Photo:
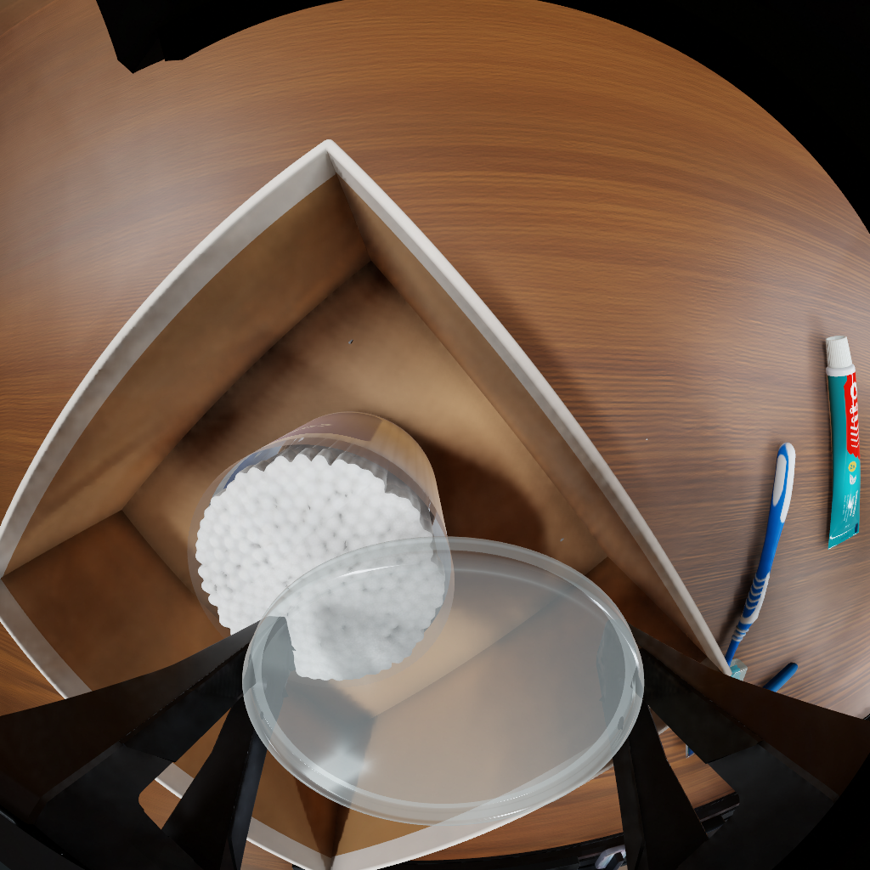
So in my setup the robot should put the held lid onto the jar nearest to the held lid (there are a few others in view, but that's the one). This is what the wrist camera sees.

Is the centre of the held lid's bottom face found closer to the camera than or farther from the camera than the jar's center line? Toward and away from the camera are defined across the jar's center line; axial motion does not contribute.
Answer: farther
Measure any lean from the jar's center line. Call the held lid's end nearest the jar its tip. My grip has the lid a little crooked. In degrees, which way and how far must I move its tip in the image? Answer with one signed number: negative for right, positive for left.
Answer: 4°
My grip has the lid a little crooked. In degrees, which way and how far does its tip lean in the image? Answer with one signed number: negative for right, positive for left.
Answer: -4°
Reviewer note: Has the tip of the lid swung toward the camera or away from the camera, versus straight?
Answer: The tip has swung 2° toward the camera.
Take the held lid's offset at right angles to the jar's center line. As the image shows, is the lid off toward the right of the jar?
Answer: Yes
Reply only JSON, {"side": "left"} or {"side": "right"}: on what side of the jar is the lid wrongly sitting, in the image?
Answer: {"side": "right"}
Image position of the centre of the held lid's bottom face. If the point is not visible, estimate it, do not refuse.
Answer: (442, 712)
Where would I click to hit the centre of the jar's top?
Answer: (313, 583)
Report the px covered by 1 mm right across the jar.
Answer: 3.7
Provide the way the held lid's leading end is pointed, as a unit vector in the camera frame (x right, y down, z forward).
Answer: [0.02, -0.17, 0.98]
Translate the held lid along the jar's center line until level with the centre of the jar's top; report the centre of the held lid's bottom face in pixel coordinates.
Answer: (434, 618)
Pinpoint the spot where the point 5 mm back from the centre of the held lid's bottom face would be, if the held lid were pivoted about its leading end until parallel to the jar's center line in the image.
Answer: (444, 729)
